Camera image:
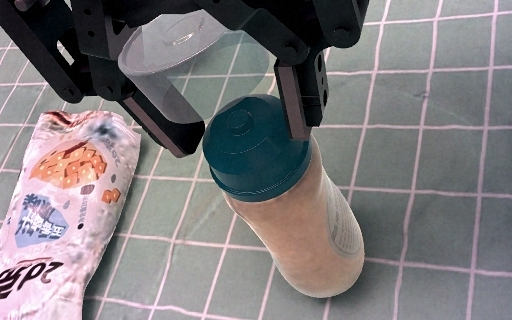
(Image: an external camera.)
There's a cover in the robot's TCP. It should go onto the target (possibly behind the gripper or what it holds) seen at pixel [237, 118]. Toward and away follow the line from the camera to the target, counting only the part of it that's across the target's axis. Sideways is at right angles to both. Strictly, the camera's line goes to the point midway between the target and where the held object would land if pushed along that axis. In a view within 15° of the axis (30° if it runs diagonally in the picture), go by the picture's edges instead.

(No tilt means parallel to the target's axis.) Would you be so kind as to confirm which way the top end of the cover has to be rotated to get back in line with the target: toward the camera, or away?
Toward
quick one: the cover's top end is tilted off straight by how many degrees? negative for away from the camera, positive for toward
-15°
